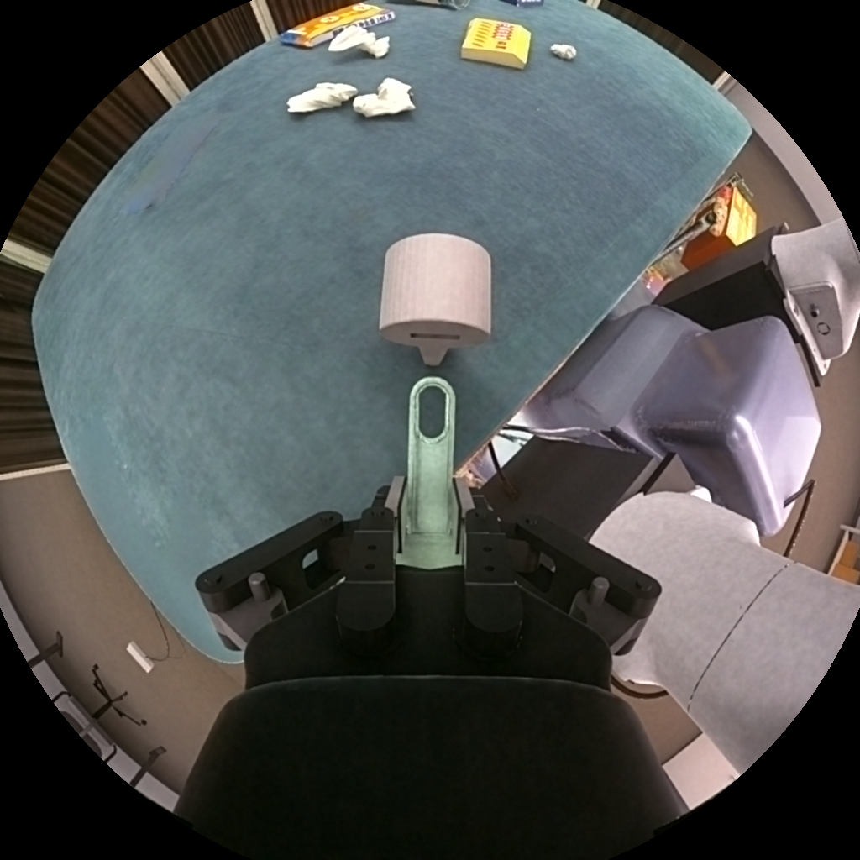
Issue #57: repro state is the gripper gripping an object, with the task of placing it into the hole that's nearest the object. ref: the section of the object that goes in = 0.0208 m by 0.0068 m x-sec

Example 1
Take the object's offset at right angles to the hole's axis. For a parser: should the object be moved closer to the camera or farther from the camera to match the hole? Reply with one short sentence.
It should be moved closer to the camera.
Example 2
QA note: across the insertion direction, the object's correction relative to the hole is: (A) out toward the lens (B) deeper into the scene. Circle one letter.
A
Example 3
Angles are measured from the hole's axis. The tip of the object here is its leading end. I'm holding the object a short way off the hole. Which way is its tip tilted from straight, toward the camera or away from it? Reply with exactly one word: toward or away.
toward
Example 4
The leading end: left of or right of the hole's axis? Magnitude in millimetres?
0 mm
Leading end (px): (433, 376)
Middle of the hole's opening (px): (434, 336)
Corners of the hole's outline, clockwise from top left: (408, 333), (460, 335), (459, 339), (409, 337)
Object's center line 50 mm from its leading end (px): (429, 481)
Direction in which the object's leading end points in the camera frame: [0.03, -0.98, -0.22]
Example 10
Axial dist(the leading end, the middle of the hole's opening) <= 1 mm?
No
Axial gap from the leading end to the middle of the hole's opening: 17 mm
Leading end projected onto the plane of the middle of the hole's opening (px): (434, 339)
